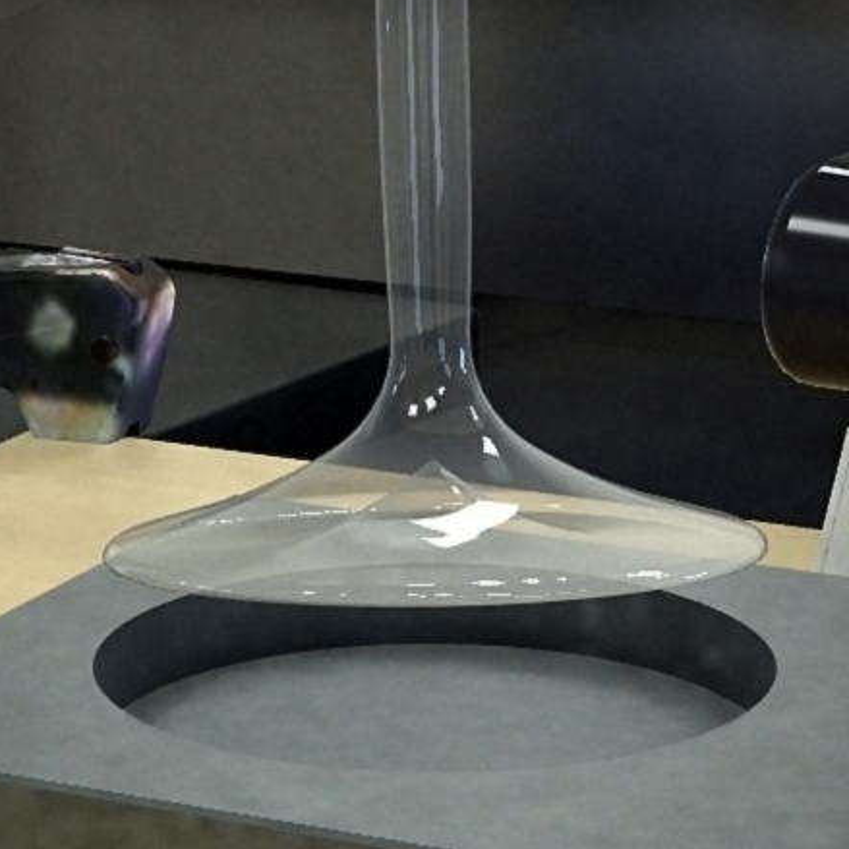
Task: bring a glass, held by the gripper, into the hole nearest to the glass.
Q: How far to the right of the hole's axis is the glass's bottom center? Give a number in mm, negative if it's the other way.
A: 0.1

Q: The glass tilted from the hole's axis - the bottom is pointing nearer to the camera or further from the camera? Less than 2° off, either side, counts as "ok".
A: Nearer

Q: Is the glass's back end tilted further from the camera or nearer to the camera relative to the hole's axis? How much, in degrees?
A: Further, 8°

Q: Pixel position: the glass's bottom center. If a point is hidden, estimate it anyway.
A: (434, 555)

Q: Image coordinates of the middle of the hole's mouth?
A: (433, 660)

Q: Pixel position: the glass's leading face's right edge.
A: (767, 549)

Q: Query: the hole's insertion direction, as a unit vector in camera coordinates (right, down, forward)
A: [0.01, 0.96, 0.29]

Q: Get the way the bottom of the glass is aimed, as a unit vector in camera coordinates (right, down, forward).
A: [0.03, 0.99, 0.16]

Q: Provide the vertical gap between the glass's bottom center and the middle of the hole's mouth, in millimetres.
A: 13.1 mm

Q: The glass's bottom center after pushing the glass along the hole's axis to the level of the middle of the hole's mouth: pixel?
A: (434, 659)

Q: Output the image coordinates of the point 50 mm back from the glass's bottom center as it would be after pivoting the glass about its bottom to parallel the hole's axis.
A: (435, 147)
